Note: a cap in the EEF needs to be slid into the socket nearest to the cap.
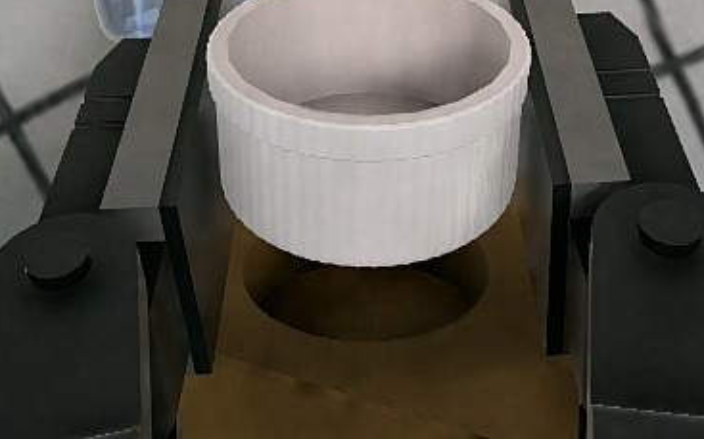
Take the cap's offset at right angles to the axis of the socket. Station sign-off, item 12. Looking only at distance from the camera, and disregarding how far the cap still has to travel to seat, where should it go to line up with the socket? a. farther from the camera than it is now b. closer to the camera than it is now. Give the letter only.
a

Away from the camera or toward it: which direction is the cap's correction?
Away from the camera.

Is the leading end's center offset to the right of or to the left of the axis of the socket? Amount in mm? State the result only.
Right, 0.3 mm

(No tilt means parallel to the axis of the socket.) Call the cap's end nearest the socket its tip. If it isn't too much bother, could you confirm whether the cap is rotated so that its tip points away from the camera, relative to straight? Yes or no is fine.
Yes
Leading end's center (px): (368, 176)
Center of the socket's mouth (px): (365, 264)
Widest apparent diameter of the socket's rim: 247 px
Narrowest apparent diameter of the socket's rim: 138 px
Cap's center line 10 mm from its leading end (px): (369, 95)
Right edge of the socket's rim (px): (489, 265)
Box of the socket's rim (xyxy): [242, 202, 488, 341]
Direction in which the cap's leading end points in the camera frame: [-0.01, 0.91, 0.42]

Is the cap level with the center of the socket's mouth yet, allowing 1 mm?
No
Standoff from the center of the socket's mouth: 23.0 mm
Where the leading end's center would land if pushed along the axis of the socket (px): (367, 359)
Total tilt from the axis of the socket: 7.2°
